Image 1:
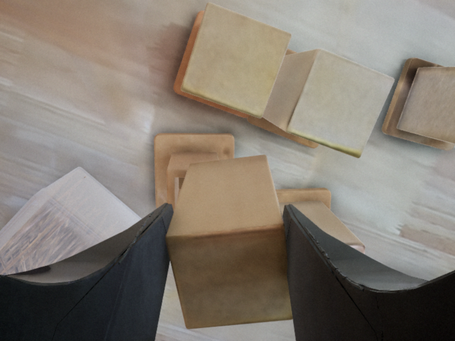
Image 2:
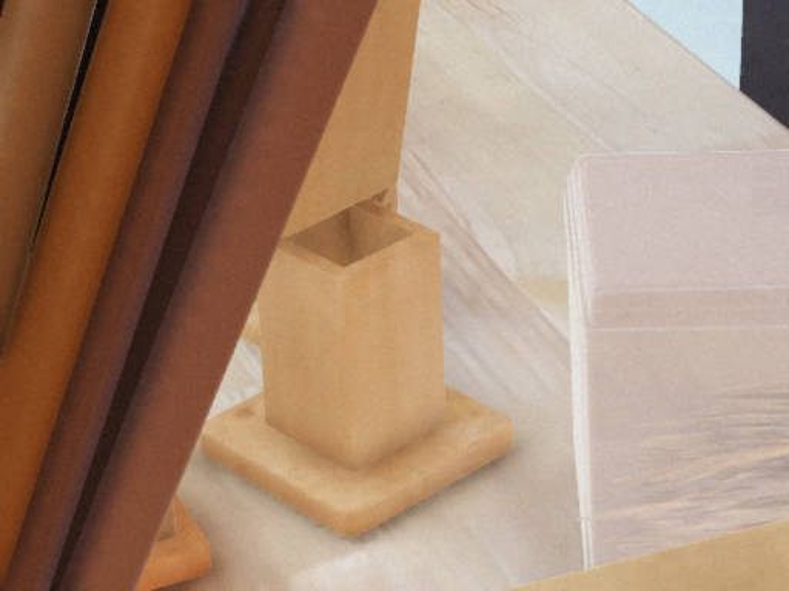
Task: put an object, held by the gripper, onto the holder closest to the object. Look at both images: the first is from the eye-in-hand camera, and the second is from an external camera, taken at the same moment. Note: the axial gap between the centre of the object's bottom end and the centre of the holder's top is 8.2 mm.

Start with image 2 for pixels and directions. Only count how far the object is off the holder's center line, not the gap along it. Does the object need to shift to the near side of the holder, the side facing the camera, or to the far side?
near

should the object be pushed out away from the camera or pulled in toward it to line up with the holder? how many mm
pulled in toward the camera, 14 mm

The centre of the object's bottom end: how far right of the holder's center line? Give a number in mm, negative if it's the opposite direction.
-16

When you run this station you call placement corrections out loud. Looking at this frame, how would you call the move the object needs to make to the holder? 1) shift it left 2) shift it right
2

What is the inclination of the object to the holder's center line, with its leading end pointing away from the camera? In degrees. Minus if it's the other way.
0

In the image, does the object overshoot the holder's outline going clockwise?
No.

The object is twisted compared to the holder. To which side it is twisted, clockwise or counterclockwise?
Counterclockwise

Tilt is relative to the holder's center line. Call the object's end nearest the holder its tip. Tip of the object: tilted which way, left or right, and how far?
8° to the left
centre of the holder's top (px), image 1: [194, 195]
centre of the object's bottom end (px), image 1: [232, 194]
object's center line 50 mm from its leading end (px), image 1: [232, 241]
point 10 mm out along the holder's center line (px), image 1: [194, 201]
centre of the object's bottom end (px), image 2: [273, 177]
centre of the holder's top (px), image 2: [346, 233]
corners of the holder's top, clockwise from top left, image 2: [249, 234], [349, 189], [443, 232], [343, 281]
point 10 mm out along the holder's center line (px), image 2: [344, 194]
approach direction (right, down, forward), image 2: [0.03, 0.87, 0.50]
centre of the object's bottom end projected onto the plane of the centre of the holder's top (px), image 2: [275, 208]
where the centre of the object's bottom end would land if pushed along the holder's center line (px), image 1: [231, 190]
